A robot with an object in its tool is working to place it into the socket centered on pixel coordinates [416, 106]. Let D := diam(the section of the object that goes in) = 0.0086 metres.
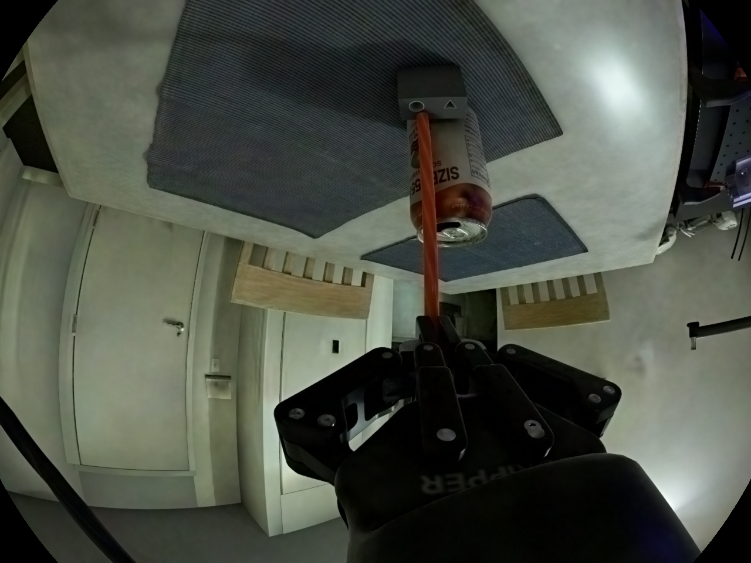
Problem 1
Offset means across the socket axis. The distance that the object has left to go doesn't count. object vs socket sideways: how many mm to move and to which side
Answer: 3.7 mm, left
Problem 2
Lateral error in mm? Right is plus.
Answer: 3.7 mm
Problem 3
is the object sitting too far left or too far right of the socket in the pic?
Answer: too far right
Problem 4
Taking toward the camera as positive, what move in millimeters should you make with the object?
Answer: 8.2 mm
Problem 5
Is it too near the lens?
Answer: No
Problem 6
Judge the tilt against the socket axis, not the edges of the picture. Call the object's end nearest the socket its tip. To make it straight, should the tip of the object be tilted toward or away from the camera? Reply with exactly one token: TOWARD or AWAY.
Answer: AWAY
